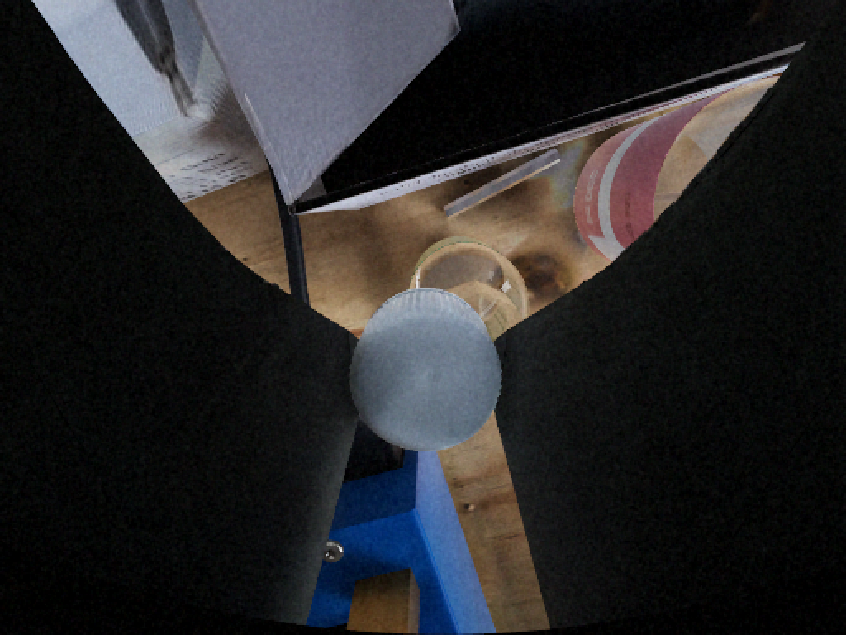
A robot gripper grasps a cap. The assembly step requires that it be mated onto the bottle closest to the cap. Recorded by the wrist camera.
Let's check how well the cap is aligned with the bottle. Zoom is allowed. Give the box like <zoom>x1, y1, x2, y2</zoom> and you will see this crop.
<zoom>180, 160, 550, 530</zoom>
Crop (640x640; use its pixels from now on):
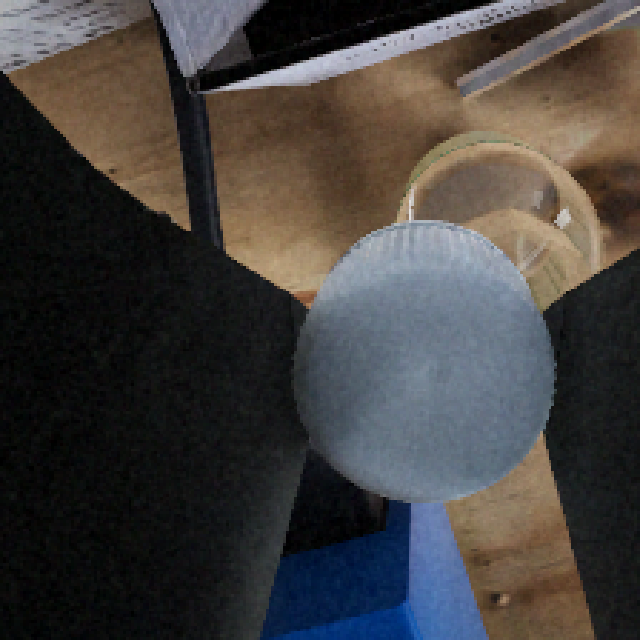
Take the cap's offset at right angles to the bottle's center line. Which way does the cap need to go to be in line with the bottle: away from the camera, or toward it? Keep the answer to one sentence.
It needs to go away from the camera.
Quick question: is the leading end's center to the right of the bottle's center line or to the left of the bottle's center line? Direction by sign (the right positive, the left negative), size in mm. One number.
-14.2
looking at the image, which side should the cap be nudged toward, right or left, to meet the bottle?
right
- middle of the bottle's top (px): (516, 310)
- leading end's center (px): (424, 327)
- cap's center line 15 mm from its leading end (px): (424, 362)
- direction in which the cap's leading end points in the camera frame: [0.01, -0.22, 0.97]
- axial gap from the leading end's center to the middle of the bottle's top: 10.0 mm
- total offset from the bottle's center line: 14.5 mm
